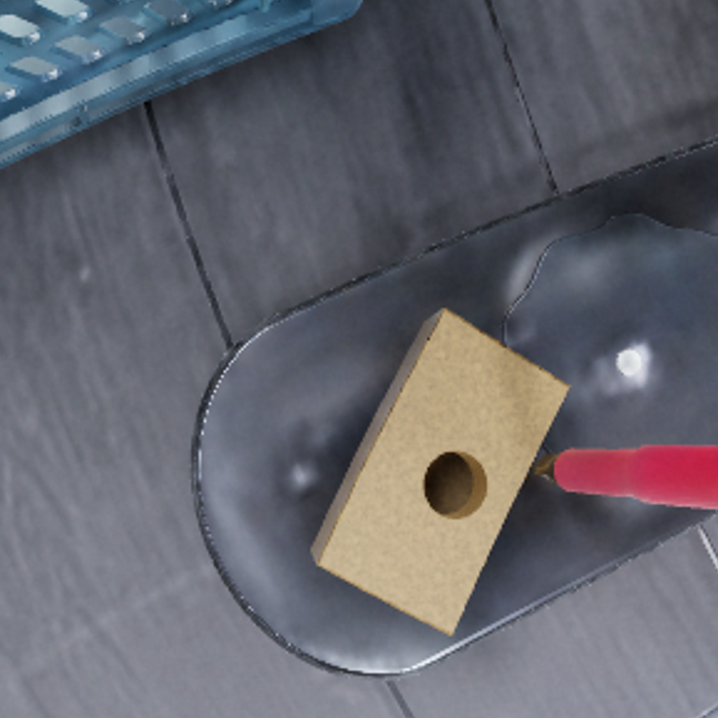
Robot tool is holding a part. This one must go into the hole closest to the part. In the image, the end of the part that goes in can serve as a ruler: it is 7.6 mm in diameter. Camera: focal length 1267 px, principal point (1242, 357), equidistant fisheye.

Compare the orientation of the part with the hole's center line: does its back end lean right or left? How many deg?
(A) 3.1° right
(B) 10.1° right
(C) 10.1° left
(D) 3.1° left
B
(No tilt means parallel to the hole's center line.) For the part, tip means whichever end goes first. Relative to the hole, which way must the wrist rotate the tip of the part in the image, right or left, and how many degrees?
Right, 10.1 degrees
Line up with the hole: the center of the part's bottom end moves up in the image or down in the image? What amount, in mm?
3.5 mm down
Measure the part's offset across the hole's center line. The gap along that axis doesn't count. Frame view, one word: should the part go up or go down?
down
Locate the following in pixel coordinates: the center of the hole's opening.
(455, 485)
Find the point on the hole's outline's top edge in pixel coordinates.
(455, 450)
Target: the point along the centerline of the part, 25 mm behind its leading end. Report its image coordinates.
(593, 472)
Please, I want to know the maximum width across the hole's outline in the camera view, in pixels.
68
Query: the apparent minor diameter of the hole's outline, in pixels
64
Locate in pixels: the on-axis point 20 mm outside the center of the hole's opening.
(471, 488)
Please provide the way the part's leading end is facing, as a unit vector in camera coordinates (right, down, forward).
[-0.81, 0.05, 0.58]
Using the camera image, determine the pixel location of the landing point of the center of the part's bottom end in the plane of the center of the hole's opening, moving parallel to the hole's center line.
(533, 468)
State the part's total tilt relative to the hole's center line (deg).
10.1
